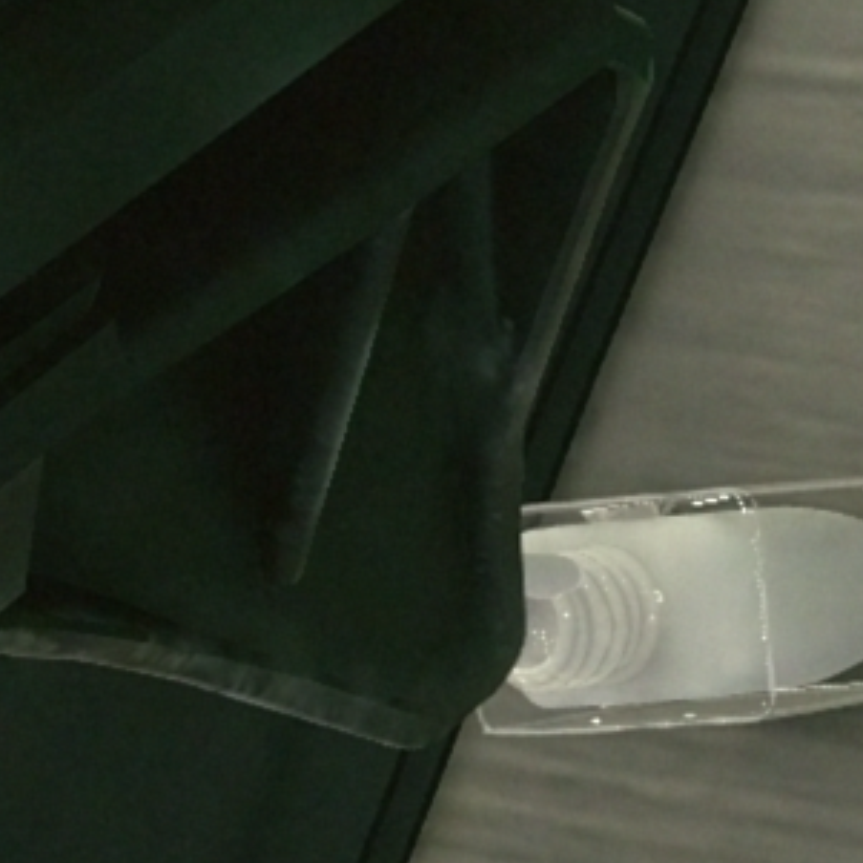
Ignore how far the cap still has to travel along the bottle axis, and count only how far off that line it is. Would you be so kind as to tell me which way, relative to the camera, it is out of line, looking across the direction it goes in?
Toward the camera

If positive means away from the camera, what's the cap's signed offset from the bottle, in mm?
-6.4 mm

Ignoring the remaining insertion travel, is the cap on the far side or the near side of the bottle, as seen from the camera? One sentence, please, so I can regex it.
It is on the near side.

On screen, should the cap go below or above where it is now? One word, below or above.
below

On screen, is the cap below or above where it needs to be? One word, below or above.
above

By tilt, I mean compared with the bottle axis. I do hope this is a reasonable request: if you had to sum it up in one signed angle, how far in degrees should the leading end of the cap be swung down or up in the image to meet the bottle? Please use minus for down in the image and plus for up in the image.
+6°
